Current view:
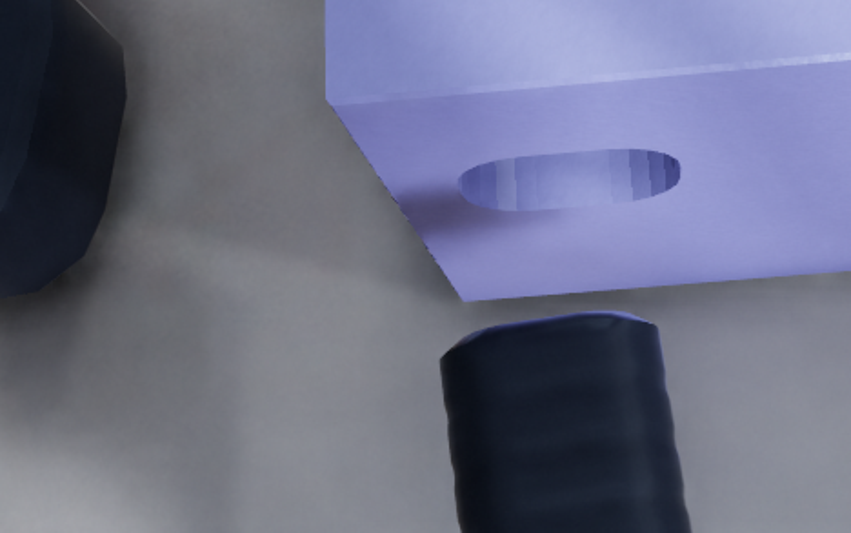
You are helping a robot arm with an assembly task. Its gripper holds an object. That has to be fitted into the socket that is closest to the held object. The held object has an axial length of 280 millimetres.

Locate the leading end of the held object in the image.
(547, 336)
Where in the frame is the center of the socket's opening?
(569, 181)
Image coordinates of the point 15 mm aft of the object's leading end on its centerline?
(564, 450)
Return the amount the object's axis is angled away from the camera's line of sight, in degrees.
75
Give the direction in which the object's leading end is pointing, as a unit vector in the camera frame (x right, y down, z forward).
[-0.14, -0.91, 0.38]
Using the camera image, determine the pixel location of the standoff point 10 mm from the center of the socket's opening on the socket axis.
(575, 253)
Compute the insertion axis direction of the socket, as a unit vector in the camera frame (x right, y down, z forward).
[-0.06, -0.95, 0.32]
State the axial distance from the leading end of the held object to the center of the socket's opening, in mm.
20
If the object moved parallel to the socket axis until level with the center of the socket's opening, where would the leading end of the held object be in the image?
(538, 191)
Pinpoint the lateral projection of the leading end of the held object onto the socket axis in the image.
(580, 329)
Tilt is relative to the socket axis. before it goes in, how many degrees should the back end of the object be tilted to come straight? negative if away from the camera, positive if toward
-4°
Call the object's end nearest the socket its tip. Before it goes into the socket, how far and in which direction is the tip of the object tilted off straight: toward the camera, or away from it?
4° away from the camera
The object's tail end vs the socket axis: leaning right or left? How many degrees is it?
5° right
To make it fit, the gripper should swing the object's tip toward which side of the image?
Right
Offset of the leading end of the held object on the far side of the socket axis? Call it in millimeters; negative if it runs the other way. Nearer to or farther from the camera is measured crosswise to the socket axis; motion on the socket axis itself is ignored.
3
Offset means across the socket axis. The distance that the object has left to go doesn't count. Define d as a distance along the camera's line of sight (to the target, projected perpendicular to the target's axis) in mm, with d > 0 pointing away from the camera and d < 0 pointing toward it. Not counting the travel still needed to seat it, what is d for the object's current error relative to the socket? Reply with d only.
3
